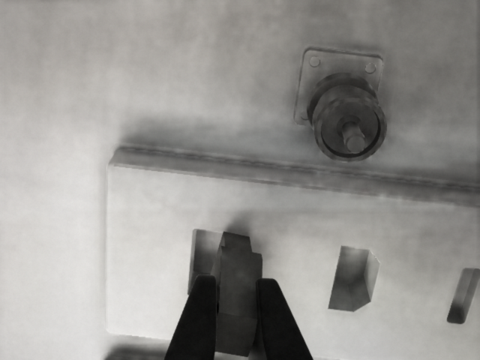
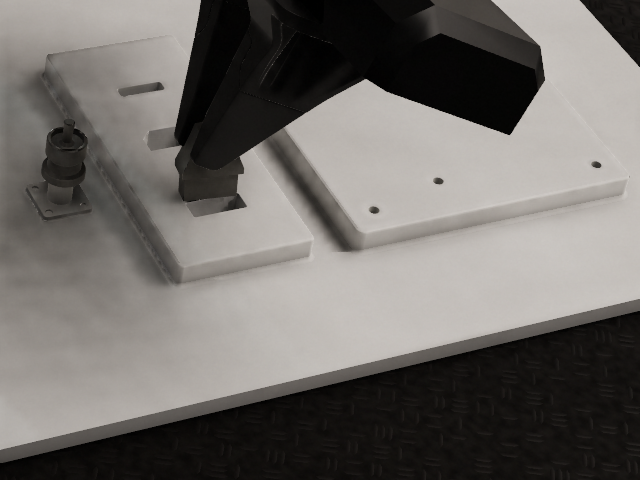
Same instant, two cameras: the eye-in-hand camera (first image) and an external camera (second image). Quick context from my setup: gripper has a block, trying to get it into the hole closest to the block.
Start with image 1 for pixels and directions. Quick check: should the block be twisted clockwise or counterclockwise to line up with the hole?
counterclockwise
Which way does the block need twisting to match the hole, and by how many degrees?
Counterclockwise, 10°
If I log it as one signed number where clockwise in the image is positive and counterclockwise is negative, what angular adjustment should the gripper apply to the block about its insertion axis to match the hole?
-10°
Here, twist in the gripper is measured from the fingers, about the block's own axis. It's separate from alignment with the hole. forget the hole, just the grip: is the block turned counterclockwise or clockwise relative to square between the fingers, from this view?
clockwise
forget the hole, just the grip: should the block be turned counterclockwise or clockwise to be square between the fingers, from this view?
counterclockwise
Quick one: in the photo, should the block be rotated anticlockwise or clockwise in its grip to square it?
It should be rotated anticlockwise in its grip.
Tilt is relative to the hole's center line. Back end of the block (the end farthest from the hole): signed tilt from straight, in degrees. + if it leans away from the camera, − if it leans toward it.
-2°
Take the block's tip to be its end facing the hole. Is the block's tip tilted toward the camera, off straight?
No.
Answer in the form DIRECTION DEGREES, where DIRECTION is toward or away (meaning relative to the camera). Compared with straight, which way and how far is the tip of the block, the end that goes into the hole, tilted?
away 2
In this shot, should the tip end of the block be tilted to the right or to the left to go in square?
It should be tilted to the right.
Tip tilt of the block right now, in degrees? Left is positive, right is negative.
+7°
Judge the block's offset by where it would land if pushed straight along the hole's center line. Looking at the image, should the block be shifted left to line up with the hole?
Yes
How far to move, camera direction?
1 mm away from the camera.
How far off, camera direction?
1 mm too close to the camera.
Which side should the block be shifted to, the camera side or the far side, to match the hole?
The far side, 1 mm.
